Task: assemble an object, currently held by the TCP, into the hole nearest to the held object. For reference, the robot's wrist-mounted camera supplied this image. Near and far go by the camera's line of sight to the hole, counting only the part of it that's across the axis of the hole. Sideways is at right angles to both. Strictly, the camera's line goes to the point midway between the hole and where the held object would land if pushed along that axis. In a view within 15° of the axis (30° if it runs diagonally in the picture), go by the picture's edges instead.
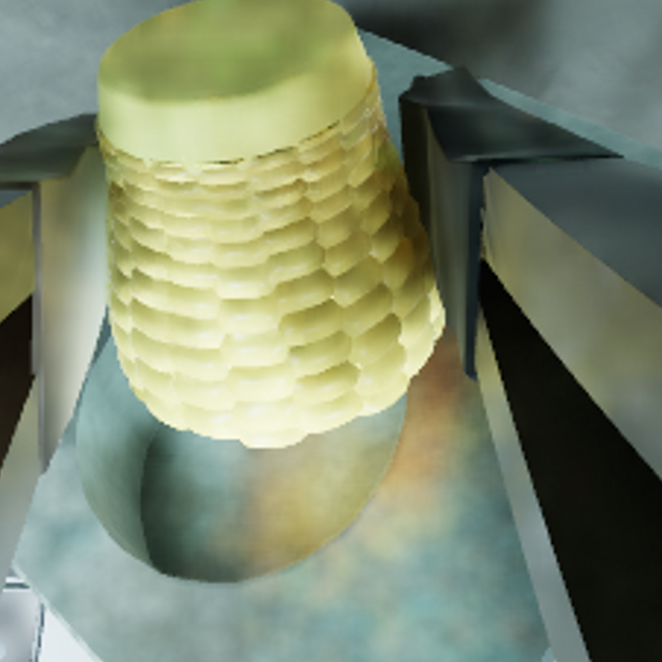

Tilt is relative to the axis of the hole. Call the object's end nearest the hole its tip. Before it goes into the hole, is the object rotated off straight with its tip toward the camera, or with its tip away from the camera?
It's rotated with its tip toward the camera.
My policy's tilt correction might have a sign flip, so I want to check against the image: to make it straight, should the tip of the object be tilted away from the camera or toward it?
The tip should be tilted away from the camera.
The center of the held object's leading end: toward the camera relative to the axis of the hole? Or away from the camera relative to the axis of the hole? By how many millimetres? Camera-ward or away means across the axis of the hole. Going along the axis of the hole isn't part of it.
Away, 1.8 mm
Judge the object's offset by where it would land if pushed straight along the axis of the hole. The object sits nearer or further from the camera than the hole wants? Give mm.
Further, 1.8 mm.
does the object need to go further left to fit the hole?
yes
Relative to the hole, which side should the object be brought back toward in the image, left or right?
Left
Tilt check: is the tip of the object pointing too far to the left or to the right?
left
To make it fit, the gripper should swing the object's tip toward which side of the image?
Right
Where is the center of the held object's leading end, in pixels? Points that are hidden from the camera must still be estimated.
(283, 321)
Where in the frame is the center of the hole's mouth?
(237, 396)
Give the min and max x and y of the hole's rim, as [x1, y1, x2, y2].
[77, 251, 405, 582]
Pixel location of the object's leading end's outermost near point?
(361, 430)
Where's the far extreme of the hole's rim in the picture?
(177, 275)
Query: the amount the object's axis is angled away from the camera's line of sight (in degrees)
49°
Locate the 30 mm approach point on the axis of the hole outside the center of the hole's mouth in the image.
(154, 260)
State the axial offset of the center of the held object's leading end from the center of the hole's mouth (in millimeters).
6.1 mm
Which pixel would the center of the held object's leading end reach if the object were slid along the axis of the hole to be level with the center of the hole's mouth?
(295, 345)
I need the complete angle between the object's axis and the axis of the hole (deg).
19°
